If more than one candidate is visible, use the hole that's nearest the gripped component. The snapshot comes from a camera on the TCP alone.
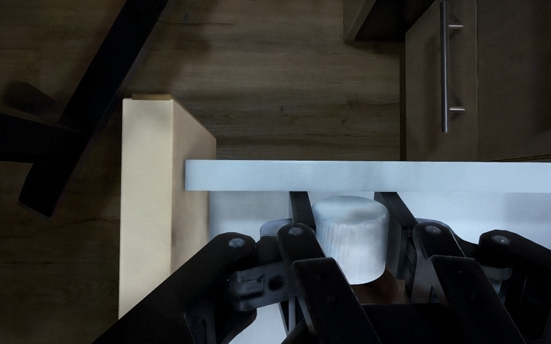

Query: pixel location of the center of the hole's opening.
(357, 281)
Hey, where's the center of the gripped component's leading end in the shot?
(344, 263)
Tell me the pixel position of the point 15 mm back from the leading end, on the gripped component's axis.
(346, 228)
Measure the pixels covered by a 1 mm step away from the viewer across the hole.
1.6
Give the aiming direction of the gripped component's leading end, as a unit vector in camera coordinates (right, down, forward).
[0.01, 0.96, 0.27]
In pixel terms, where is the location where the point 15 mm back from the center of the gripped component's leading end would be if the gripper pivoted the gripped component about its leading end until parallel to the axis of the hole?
(348, 231)
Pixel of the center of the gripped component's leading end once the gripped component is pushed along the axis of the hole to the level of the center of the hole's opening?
(343, 280)
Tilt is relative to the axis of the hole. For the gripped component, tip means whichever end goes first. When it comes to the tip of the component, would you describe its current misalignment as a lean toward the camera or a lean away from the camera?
Toward
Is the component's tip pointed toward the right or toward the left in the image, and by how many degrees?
Toward the right, 3°
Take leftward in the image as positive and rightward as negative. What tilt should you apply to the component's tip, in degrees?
3°
